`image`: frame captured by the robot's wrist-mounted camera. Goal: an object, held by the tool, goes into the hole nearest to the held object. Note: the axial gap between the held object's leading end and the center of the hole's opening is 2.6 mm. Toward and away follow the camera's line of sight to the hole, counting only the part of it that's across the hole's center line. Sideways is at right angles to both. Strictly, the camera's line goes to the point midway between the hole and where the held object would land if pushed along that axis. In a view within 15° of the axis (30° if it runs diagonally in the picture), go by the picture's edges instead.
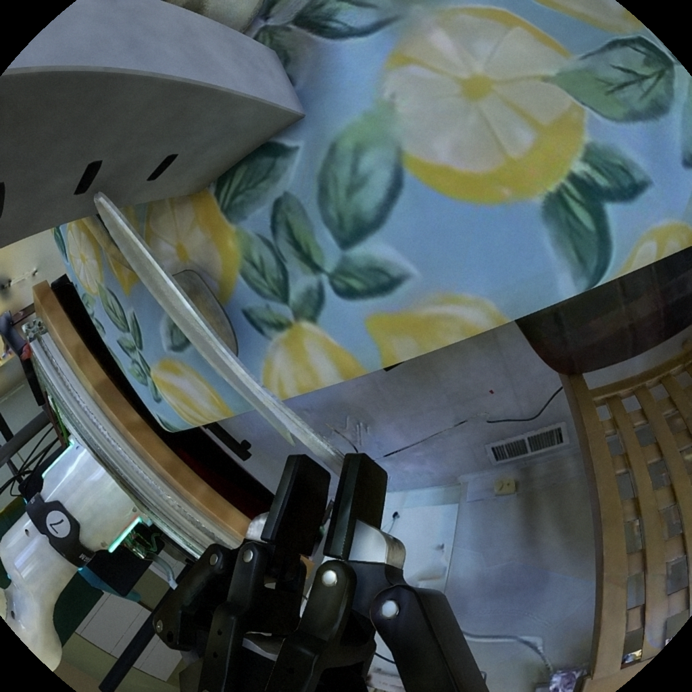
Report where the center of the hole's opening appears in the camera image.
(87, 178)

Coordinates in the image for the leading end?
(95, 194)

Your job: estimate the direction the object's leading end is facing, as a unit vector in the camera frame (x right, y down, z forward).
[-0.55, -0.72, -0.43]

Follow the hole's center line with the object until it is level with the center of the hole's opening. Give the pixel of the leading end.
(93, 187)

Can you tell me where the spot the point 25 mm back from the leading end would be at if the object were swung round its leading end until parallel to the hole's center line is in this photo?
(121, 266)

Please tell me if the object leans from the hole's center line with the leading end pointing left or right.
left

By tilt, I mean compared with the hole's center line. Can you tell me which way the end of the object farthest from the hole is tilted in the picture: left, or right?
Right

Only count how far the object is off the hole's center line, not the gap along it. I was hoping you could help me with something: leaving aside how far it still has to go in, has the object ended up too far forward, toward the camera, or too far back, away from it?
back

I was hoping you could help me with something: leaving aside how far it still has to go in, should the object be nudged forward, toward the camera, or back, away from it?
forward

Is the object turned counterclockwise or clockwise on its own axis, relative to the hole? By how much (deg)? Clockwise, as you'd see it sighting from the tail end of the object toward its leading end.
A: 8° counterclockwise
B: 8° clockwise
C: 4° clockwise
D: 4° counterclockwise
A

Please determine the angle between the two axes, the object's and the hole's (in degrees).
14
